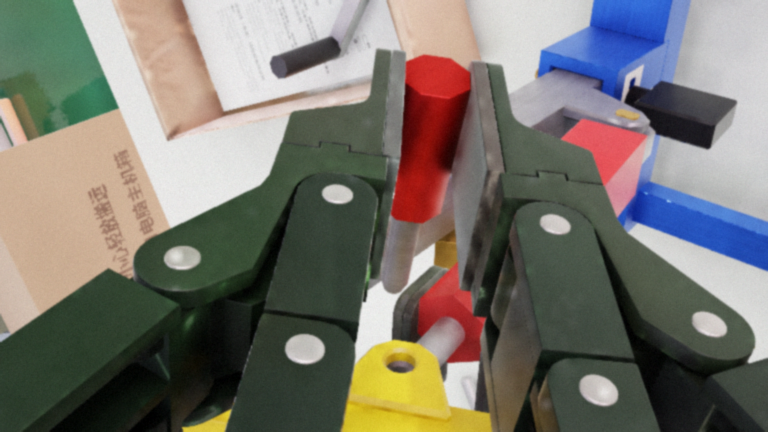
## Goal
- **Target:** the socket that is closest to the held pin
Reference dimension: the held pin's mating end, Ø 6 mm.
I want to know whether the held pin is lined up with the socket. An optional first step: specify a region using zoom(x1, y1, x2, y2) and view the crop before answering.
zoom(280, 160, 540, 420)
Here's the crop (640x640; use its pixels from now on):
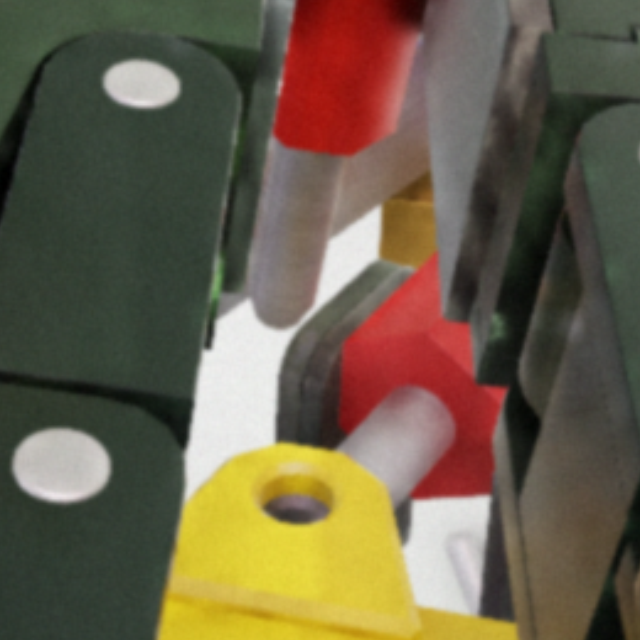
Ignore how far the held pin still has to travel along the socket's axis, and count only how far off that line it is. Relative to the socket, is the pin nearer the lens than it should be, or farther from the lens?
Farther
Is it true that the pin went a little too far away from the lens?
Yes
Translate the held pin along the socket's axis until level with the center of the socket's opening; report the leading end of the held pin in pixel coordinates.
(274, 386)
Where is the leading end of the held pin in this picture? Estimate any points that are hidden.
(278, 310)
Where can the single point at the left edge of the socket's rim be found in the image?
(258, 492)
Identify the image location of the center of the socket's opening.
(297, 494)
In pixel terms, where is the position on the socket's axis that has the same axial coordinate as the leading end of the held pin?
(302, 415)
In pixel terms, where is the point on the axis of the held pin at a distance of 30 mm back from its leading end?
(328, 65)
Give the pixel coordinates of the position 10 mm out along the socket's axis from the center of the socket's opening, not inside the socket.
(303, 400)
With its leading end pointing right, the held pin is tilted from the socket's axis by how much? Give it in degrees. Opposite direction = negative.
-6
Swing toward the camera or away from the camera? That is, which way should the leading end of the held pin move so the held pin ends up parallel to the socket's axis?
toward
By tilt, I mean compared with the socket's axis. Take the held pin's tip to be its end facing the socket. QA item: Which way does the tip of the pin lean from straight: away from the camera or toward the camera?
The tip leans 14° away from the camera.
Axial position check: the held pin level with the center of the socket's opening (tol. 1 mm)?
no
